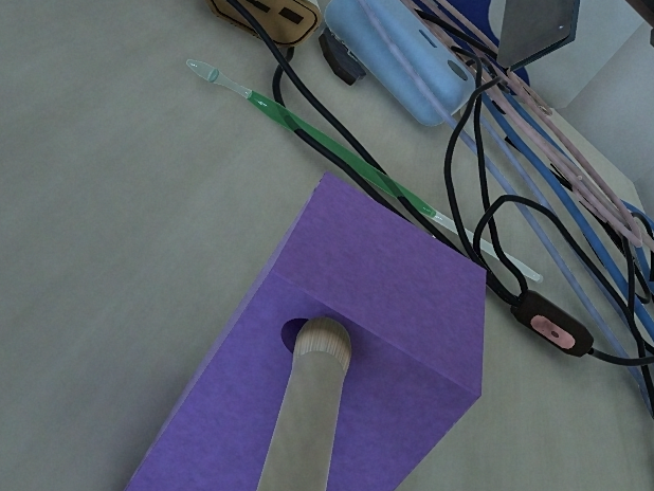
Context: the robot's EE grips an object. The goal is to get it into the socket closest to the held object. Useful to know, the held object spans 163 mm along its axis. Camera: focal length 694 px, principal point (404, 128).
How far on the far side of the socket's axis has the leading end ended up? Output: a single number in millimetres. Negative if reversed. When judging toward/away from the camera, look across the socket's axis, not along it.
-4.3
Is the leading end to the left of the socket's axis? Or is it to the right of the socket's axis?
Right
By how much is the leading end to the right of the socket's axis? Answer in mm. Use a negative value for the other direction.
2.6
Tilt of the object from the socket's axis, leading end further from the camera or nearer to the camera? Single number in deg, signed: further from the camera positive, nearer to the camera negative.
9
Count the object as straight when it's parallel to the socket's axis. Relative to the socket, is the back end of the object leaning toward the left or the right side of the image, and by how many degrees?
Toward the right side, 4 degrees
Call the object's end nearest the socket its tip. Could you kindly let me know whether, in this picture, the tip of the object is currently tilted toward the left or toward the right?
The tip is tilted toward the left.
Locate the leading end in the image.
(327, 331)
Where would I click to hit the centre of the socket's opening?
(308, 340)
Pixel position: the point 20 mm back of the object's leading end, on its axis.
(311, 400)
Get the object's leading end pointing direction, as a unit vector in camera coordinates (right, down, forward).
[0.01, -0.25, 0.97]
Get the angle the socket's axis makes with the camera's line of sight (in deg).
41
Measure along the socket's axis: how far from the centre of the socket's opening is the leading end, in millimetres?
0.9 mm
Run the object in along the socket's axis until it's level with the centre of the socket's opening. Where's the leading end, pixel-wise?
(328, 328)
